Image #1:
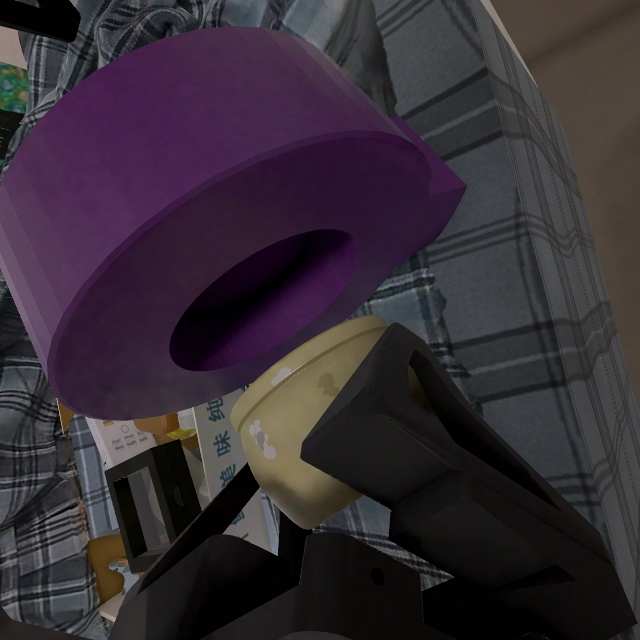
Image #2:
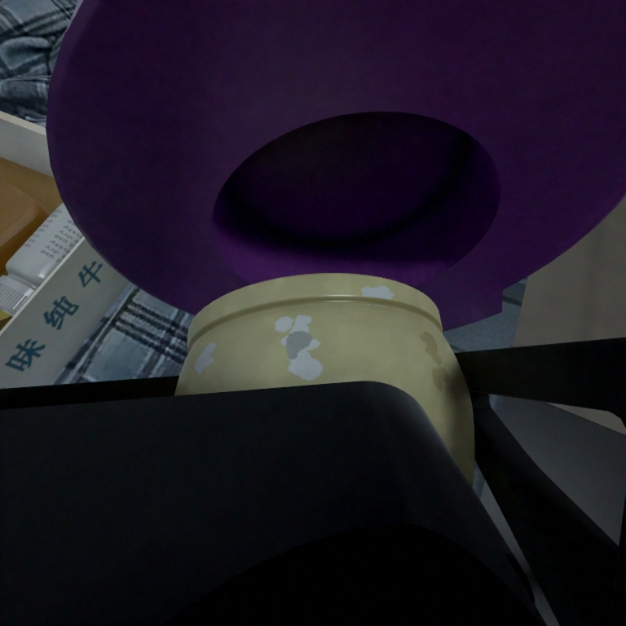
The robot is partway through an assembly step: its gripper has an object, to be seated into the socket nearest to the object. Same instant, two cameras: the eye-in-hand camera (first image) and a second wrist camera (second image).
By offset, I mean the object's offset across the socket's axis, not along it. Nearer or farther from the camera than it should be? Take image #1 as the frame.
farther
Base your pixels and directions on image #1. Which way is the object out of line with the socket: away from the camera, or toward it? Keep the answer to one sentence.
It is out of line away from the camera.
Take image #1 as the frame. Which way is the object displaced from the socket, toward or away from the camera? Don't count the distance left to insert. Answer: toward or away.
away
